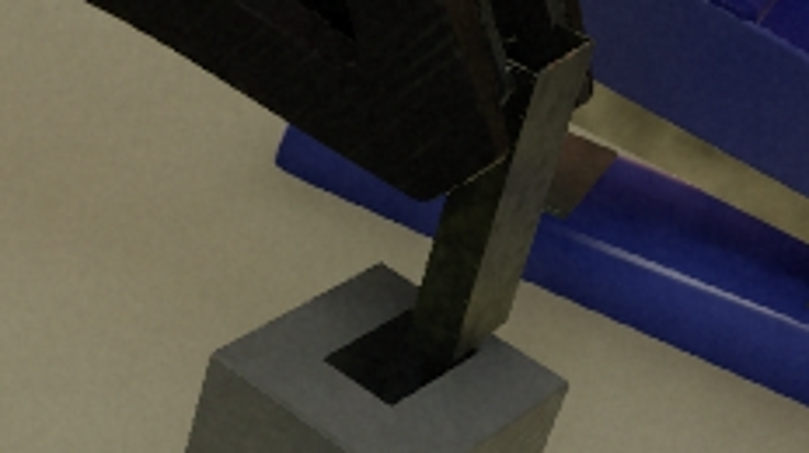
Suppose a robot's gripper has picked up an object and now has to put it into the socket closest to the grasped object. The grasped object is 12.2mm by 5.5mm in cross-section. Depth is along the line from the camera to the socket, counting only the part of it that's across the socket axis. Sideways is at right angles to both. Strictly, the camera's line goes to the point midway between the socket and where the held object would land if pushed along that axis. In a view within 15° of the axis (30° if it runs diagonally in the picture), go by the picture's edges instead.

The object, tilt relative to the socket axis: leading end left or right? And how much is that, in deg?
2° right
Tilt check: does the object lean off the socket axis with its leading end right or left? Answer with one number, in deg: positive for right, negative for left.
+2
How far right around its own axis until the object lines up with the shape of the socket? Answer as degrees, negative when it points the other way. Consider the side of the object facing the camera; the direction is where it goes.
-4
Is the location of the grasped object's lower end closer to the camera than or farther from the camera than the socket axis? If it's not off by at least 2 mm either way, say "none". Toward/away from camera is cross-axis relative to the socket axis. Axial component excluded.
Farther
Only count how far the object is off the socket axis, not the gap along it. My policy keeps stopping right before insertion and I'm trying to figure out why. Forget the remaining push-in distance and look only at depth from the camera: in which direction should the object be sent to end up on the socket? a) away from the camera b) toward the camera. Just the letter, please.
b
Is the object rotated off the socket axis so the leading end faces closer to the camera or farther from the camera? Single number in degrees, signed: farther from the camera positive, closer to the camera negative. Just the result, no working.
-1
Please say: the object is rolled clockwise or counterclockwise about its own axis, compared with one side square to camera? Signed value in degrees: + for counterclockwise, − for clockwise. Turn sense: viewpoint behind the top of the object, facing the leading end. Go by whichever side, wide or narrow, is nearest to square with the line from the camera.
-21
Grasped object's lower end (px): (456, 331)
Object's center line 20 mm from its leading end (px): (505, 170)
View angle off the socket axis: 55°
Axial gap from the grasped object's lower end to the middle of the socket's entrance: 0.0012 m
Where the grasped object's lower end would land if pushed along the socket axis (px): (453, 340)
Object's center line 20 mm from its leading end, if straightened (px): (512, 174)
